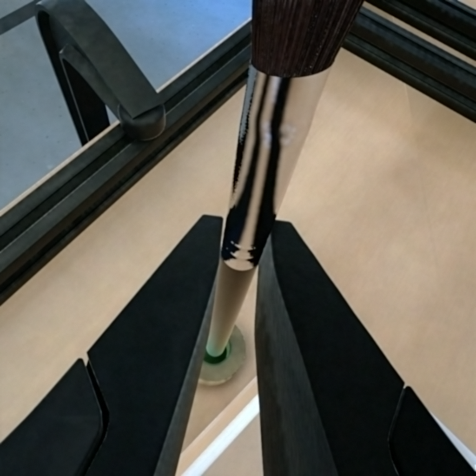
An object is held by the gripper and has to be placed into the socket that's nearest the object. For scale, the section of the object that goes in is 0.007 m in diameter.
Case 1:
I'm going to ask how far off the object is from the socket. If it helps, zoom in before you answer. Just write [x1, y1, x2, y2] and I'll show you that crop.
[170, 300, 270, 400]
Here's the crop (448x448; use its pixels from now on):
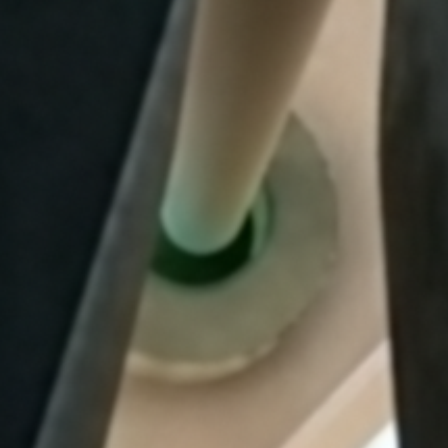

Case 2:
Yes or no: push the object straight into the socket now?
Yes. It's lined up and straight, so slide it straight in.

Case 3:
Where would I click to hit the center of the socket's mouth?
(195, 212)

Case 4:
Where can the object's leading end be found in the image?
(200, 216)

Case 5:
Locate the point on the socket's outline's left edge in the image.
(123, 210)

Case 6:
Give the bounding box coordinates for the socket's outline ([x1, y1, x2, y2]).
[124, 141, 266, 285]

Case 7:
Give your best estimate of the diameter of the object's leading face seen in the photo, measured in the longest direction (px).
78

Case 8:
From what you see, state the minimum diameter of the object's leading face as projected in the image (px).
76

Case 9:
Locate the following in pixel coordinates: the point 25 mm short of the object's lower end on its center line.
(221, 143)

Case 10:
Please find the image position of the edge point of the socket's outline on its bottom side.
(193, 286)

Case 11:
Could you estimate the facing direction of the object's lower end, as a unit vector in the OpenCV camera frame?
[-0.11, 0.47, 0.88]

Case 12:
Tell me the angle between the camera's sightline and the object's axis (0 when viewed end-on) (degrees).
12

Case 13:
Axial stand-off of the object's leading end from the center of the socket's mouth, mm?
Can't tell exactly from nearly end-on: about 0 to 8 mm. A look from the side would help.

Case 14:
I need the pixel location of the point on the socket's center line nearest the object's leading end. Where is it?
(196, 210)

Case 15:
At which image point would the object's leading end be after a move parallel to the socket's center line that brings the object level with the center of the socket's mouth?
(200, 218)

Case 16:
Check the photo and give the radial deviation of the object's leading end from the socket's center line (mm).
0.7

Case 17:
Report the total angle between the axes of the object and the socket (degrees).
2
